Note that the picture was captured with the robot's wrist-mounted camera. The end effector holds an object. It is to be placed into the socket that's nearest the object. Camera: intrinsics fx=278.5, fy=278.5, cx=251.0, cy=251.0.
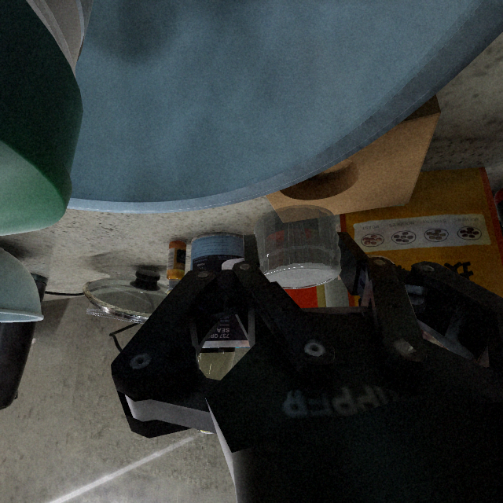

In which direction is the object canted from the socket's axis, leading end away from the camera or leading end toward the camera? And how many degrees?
4° away
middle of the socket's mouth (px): [317, 181]
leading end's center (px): [293, 225]
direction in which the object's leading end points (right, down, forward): [-0.03, -0.92, 0.39]
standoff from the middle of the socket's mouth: 29.4 mm
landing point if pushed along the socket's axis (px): [291, 184]
